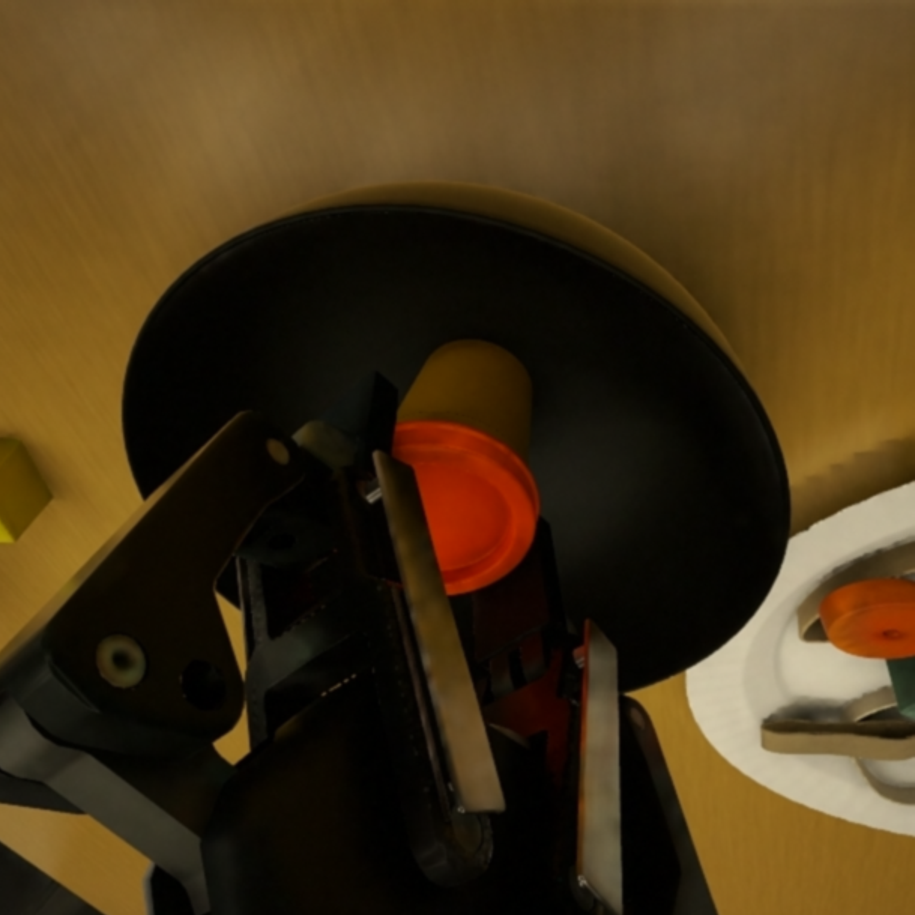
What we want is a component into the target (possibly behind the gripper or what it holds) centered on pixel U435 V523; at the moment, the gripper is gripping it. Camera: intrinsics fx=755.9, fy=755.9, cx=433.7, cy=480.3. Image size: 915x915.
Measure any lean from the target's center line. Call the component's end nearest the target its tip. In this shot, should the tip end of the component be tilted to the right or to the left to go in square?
It should be tilted to the right.

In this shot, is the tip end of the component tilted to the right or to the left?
It's tilted to the left.

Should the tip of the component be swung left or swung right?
It should be swung right.

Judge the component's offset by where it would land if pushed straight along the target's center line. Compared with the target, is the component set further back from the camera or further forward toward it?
Further forward

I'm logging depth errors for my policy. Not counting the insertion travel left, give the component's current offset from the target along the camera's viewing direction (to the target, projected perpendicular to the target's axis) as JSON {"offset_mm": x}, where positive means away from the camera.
{"offset_mm": -18.2}

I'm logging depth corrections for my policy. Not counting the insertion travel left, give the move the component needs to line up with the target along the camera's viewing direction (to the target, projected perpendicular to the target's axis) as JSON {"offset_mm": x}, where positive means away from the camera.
{"offset_mm": 18.2}
